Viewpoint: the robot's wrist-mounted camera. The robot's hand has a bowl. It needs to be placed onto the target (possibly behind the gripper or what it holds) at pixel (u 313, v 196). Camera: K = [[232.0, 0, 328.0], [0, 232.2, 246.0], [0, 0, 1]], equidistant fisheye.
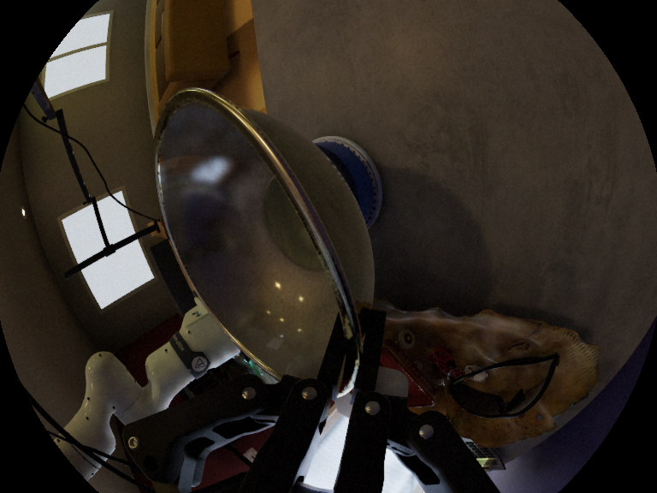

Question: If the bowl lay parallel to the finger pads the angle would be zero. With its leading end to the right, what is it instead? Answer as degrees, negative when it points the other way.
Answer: +22
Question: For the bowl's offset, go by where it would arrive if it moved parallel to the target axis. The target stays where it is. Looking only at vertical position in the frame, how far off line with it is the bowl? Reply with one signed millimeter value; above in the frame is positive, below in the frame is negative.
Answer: -15.4 mm
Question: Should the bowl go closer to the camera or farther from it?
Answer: Farther
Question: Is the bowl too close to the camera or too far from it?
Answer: Too close
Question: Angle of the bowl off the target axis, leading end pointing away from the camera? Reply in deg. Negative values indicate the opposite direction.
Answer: 0
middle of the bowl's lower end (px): [298, 224]
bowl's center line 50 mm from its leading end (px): [246, 253]
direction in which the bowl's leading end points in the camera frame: [0.60, -0.43, 0.68]
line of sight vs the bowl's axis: 51°
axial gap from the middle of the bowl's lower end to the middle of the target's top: 35.4 mm
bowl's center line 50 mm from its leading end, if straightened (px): [245, 252]
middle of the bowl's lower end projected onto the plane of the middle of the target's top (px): [326, 210]
